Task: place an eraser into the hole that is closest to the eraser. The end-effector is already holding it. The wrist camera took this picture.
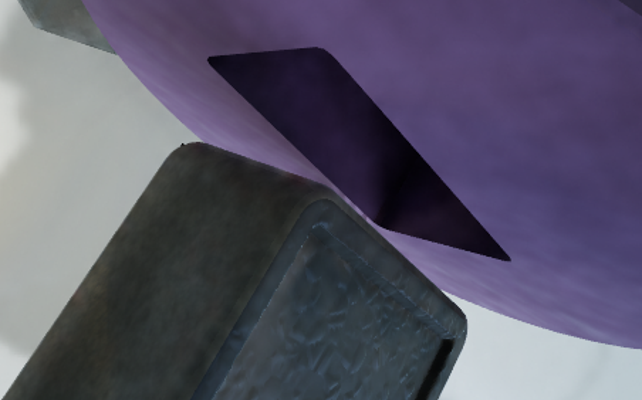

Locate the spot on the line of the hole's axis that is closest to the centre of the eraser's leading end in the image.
(325, 216)
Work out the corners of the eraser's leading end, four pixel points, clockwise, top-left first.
(190, 131), (324, 176), (475, 318), (346, 258)
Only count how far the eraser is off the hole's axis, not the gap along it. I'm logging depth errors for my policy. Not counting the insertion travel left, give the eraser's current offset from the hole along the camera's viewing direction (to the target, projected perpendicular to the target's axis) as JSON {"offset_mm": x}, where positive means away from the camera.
{"offset_mm": 2}
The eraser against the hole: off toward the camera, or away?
away
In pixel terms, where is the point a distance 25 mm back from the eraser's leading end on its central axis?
(254, 376)
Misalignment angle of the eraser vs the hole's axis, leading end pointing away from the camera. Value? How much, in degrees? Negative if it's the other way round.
-4
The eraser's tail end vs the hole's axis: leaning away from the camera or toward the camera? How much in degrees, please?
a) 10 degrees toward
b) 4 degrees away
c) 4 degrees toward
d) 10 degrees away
b
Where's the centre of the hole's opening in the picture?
(358, 160)
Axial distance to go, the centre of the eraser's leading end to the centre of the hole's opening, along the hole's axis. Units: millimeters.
11 mm
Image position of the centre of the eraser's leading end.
(338, 228)
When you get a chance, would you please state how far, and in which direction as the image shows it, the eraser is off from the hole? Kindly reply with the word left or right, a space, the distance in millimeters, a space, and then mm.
right 3 mm
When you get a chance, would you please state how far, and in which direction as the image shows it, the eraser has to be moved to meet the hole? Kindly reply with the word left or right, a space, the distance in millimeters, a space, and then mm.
left 3 mm
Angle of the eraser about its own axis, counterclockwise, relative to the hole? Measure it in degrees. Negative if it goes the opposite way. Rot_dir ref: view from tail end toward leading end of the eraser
-8
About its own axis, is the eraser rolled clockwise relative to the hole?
Yes
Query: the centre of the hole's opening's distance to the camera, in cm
9.6 cm
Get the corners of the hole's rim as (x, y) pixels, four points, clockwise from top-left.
(201, 57), (324, 46), (515, 263), (378, 227)
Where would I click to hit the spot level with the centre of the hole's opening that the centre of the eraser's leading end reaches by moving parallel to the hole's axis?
(370, 173)
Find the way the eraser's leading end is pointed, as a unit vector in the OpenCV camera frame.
[0.51, -0.82, 0.26]
